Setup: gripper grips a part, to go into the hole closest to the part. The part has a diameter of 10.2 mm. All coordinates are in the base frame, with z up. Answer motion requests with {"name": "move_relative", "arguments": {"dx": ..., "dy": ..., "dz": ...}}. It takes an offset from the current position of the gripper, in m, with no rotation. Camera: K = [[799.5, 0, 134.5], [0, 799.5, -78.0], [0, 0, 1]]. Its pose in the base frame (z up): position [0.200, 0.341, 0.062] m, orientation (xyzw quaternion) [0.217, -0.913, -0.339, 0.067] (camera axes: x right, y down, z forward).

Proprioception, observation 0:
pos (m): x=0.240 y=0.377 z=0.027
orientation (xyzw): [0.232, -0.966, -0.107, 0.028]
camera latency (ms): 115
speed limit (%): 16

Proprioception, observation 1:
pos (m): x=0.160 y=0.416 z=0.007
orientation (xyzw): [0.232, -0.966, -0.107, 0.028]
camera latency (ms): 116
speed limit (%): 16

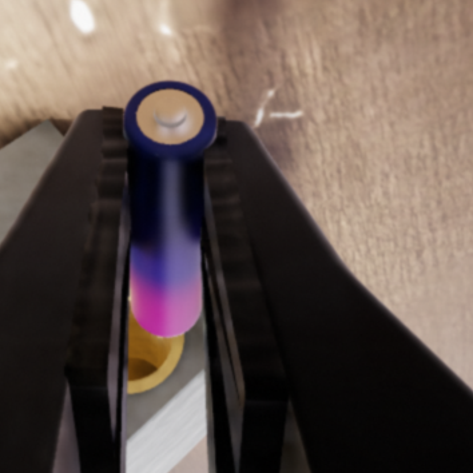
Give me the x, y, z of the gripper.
x=0.160 y=0.416 z=0.007

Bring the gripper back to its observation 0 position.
{"name": "move_relative", "arguments": {"dx": 0.080, "dy": -0.039, "dz": 0.020}}
